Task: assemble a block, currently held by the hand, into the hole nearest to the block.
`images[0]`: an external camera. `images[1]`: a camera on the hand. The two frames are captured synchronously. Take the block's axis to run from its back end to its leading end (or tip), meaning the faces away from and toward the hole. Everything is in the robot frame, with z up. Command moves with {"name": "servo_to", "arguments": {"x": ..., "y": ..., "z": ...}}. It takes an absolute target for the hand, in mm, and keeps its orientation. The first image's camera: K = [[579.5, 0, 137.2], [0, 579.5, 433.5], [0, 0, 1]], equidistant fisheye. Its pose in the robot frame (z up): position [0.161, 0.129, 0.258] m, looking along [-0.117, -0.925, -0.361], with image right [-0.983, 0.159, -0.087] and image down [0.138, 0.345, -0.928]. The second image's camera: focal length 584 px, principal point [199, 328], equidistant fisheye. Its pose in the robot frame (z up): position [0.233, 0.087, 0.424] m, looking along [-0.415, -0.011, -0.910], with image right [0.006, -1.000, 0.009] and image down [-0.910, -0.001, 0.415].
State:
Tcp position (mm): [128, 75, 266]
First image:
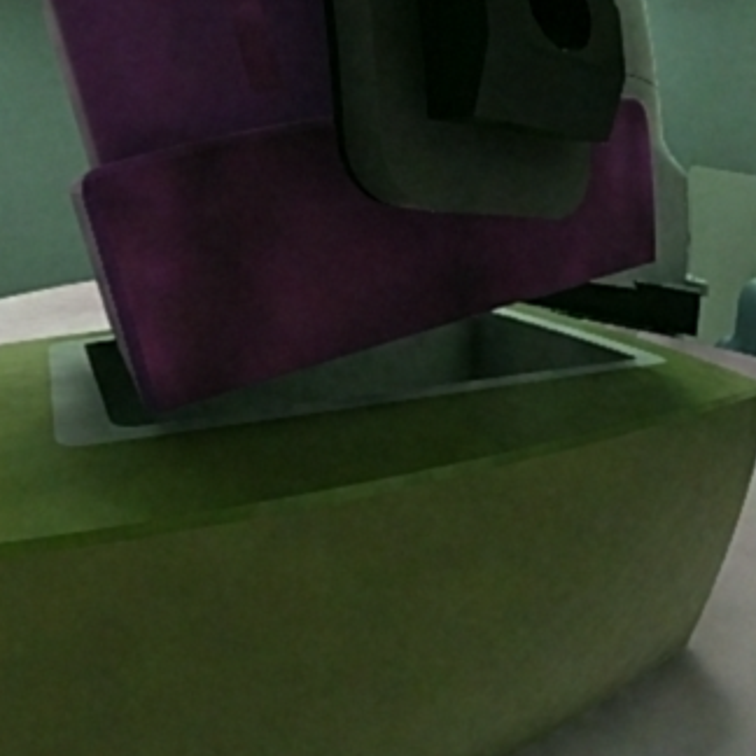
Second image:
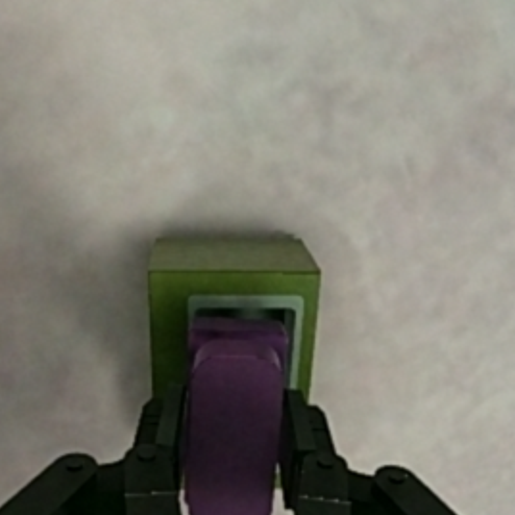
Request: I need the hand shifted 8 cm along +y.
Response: {"name": "servo_to", "arguments": {"x": 128, "y": 155, "z": 266}}
